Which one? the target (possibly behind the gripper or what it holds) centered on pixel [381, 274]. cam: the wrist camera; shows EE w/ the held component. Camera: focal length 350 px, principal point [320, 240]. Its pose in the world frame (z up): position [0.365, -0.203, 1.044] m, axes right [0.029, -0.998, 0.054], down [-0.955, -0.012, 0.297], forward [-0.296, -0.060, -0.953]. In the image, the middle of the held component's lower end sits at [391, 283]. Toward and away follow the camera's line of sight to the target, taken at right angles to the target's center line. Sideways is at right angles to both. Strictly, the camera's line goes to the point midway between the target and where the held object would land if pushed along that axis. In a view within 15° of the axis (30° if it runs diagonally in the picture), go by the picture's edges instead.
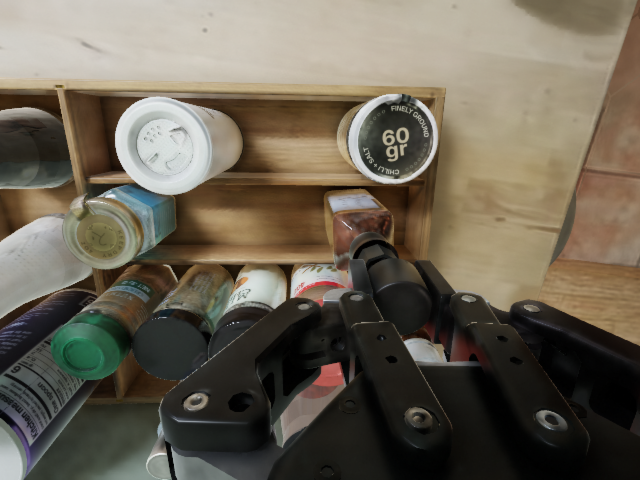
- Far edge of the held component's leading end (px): [403, 303]
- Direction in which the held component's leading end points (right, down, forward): [0.00, -0.43, 0.90]
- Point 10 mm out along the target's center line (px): [386, 282]
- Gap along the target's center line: 16 mm
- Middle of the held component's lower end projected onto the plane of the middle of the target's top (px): [383, 270]

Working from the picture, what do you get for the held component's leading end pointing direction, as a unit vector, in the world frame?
[0.14, -0.05, -0.99]

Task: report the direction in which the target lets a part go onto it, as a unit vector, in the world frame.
[0.00, 0.00, -1.00]

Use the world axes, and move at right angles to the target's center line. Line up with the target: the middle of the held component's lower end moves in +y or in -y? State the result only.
+y

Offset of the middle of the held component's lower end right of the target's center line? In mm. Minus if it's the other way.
+2

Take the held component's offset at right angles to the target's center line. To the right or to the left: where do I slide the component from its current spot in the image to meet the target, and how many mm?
To the left, 2 mm

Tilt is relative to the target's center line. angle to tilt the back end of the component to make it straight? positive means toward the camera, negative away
+5.2°

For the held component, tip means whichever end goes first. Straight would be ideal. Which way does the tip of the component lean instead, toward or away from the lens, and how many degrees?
Toward the lens, 5.2°

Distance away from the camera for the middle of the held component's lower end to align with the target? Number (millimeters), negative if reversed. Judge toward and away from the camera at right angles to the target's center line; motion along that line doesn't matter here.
+2

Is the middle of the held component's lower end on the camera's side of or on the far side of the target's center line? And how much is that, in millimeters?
Camera's side, 2 mm

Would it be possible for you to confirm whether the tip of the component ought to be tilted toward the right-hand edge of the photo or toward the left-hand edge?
It ought to be tilted toward the left-hand edge.

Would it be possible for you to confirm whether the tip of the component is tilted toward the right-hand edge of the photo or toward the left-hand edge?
It is tilted toward the right-hand edge.
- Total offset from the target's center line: 2 mm
